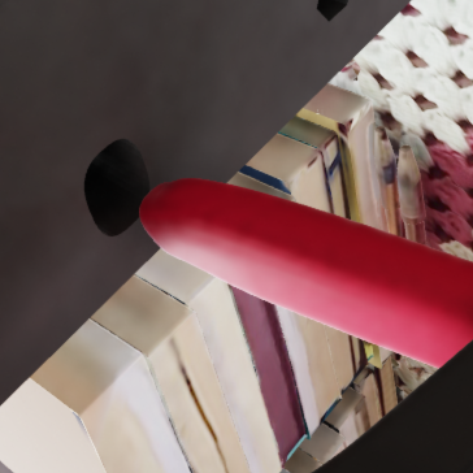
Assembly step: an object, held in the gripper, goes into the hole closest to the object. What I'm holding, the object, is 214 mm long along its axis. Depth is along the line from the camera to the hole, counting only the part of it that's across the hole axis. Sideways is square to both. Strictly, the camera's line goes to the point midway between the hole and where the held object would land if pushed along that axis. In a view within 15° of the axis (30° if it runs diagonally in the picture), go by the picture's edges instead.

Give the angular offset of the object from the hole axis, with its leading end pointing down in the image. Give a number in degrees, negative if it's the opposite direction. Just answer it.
7
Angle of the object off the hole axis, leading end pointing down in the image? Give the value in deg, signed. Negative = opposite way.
7
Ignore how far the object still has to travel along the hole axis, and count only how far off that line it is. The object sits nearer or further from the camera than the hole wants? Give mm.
Further, 3 mm.
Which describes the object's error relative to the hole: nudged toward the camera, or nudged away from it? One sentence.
It's nudged away from the camera.
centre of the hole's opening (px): (118, 188)
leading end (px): (149, 203)
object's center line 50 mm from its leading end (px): (442, 316)
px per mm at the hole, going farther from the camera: 4.1
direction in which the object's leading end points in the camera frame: [-0.81, -0.20, 0.55]
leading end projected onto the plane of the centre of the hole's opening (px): (131, 193)
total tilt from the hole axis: 8°
